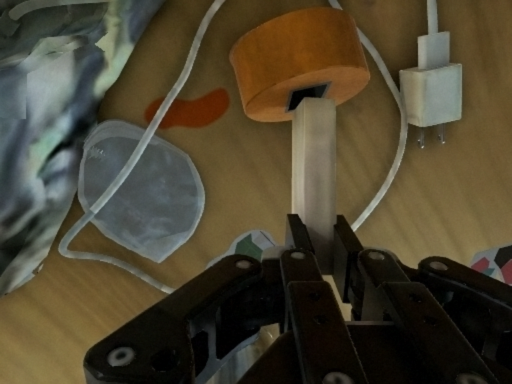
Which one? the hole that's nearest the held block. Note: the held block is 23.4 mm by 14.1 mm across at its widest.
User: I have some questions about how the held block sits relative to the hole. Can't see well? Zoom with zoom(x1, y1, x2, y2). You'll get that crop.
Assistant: zoom(220, 50, 490, 320)
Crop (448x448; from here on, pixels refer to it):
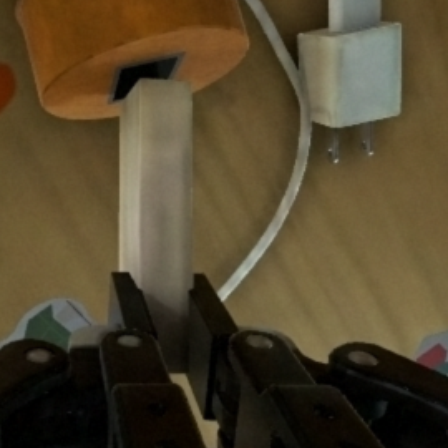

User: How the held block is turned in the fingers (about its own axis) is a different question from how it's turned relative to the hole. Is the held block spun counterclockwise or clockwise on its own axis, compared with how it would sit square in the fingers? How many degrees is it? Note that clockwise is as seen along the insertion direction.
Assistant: 6 degrees clockwise

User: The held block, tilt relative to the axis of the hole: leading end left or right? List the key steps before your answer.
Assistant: Leading end at [153, 92]
50 mm back along its center line: [153, 274]
If it were straight, that would be at [199, 268]
The difference has a component of 46.2 px left
At about 3.79 px/mm, that's 46.2 / 3.79 = 12.2 mm
Its back end leans asin(12.2 / 50) = 14° that way, so its leading end points right
Answer: right

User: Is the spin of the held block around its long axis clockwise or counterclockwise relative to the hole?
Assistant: clockwise

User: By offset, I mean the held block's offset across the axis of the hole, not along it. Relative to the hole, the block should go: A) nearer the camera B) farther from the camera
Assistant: B

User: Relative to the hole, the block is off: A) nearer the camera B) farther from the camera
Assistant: A

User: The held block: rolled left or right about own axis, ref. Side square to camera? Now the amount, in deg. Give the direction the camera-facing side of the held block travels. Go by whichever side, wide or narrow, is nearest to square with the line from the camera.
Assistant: 16 degrees right
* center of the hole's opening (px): [143, 80]
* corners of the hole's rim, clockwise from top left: [121, 69], [178, 56], [162, 90], [112, 101]
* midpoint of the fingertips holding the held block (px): [154, 307]
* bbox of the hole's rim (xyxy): [112, 56, 178, 101]
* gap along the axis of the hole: 5.8 mm
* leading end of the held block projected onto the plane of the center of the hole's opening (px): [148, 73]
